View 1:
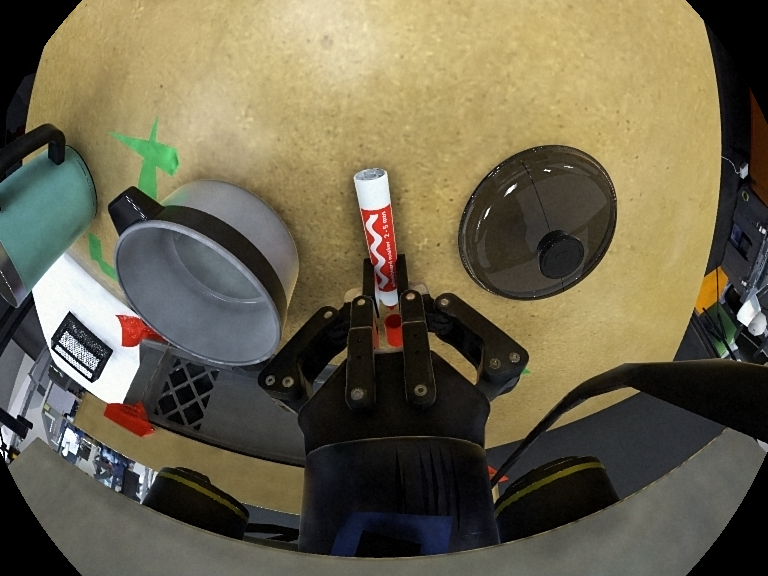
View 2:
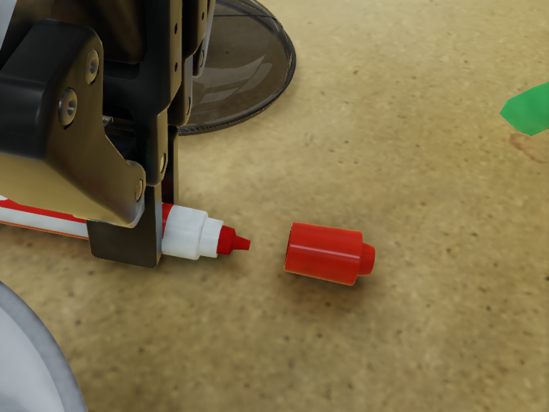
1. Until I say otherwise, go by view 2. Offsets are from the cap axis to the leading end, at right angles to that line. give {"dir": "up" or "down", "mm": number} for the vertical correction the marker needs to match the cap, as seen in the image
{"dir": "up", "mm": 2.0}
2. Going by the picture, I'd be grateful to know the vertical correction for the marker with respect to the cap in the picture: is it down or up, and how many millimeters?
Up, 2.0 mm
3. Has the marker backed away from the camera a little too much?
Yes
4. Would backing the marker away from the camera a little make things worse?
Yes
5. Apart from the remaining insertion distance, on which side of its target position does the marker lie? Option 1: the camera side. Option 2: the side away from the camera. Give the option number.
2
